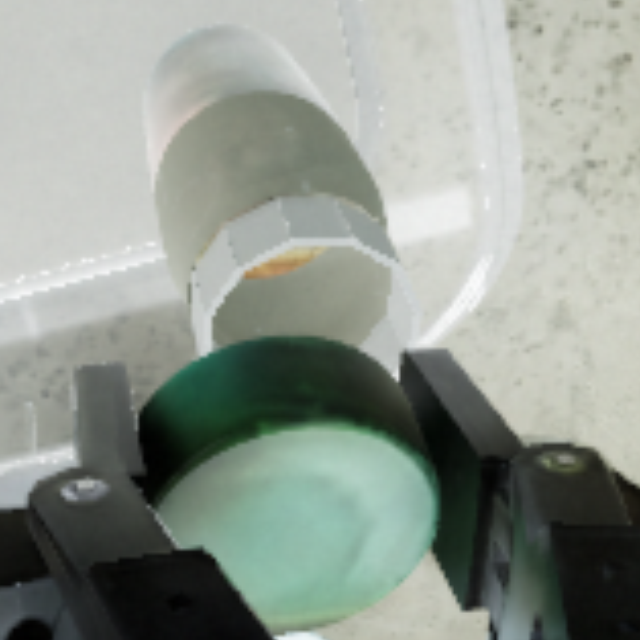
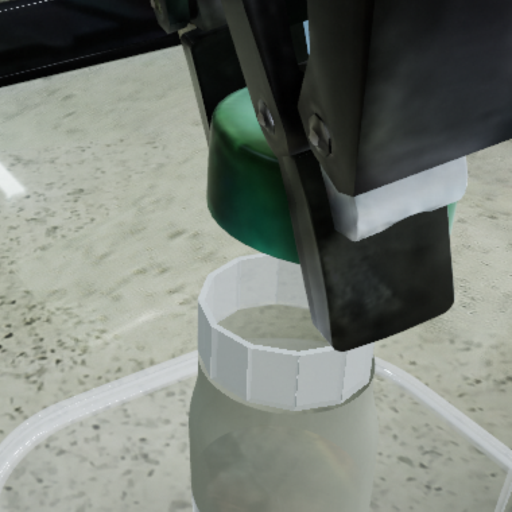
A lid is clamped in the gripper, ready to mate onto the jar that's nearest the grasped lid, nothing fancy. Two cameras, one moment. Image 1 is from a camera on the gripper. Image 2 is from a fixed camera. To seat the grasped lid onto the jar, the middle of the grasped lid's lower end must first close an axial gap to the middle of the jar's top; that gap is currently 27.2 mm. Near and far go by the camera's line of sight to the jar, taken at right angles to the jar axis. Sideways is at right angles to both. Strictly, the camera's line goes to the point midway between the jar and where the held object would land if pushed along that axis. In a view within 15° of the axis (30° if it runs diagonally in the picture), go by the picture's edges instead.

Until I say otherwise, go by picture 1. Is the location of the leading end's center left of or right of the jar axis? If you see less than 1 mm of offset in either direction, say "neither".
left

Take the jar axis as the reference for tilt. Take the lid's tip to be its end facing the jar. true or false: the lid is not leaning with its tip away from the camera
true

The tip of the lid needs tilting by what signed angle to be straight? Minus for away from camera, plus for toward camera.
-3°
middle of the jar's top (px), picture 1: (312, 337)
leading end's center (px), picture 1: (268, 451)
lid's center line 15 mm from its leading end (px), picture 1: (286, 528)
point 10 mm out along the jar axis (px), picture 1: (325, 373)
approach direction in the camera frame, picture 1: [0.00, -0.59, 0.81]
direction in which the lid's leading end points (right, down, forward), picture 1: [-0.01, -0.63, 0.78]
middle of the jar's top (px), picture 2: (288, 299)
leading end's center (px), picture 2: (325, 211)
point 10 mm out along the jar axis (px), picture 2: (290, 258)
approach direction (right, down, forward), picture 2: [0.07, 0.85, 0.53]
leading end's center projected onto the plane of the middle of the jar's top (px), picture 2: (314, 331)
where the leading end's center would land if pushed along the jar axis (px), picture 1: (240, 343)
